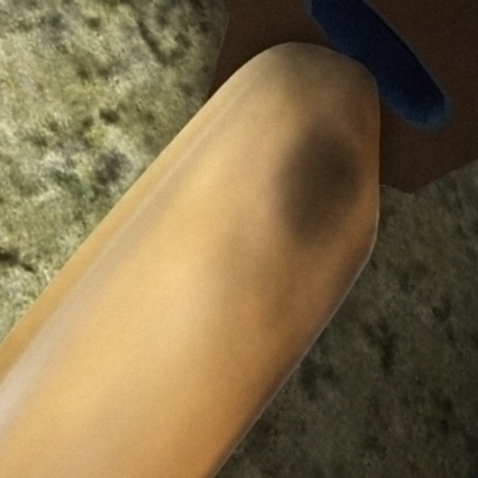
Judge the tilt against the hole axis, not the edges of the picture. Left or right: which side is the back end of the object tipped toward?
Left

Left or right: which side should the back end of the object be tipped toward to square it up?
Right

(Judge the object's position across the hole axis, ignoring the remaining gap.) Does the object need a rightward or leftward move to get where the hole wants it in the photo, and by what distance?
Rightward, 2 mm

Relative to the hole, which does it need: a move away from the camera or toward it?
toward

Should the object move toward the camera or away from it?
toward
